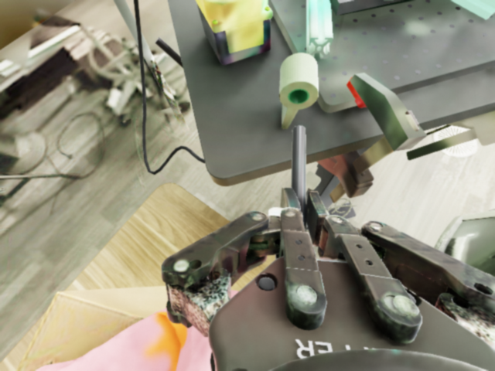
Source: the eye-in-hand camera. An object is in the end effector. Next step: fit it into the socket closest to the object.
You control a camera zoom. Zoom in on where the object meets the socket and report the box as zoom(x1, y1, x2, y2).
zoom(230, 60, 350, 180)
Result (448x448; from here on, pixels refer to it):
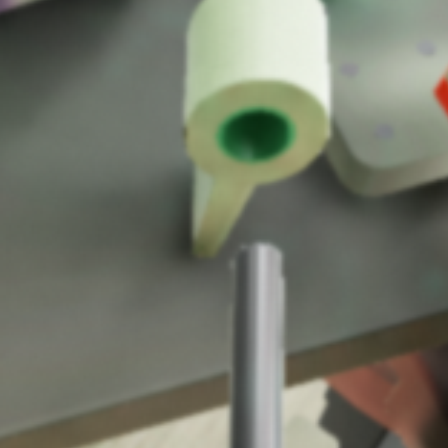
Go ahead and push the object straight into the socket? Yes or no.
Yes. It's lined up and straight, so push it straight in.
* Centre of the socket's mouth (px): (255,136)
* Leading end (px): (256,255)
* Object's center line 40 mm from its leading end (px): (256,409)
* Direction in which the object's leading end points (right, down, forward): [0.09, -0.91, 0.39]
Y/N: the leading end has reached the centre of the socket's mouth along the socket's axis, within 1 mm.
No
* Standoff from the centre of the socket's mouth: 35.6 mm
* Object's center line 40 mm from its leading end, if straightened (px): (257,411)
